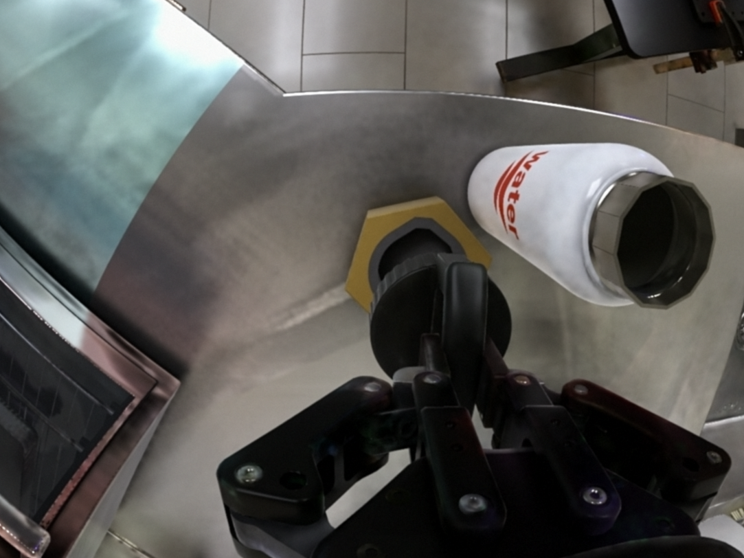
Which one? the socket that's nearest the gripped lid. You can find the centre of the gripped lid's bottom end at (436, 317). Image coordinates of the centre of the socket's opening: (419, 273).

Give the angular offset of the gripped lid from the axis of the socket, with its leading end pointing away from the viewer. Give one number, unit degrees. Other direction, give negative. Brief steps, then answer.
If it were straight, the gripped lid would be seen about 23° from end-on
It's seen about 23° from end-on
Its tail end leans 23 - 23 = 0°
Answer: 0
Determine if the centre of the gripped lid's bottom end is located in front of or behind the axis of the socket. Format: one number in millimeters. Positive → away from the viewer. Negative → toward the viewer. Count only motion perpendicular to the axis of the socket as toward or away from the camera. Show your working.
Leading end at (436, 317), socket at (419, 273)
Gap along the axis ≈ 143.8 mm
Pushed straight in, it lands at (413, 254)
Its miss has a component of 19.7 px toward the viewer
Scale that way ≈ 1.14 px/mm
Offset = 19.7 / 1.14 = 17.3 mm
Answer: -17.3
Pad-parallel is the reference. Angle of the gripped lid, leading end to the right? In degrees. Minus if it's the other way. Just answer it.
-2
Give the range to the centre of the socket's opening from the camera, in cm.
35.5 cm
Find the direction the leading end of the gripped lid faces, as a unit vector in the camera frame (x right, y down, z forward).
[-0.09, -0.37, 0.93]
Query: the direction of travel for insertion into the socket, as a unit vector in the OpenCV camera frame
[-0.08, -0.37, 0.93]
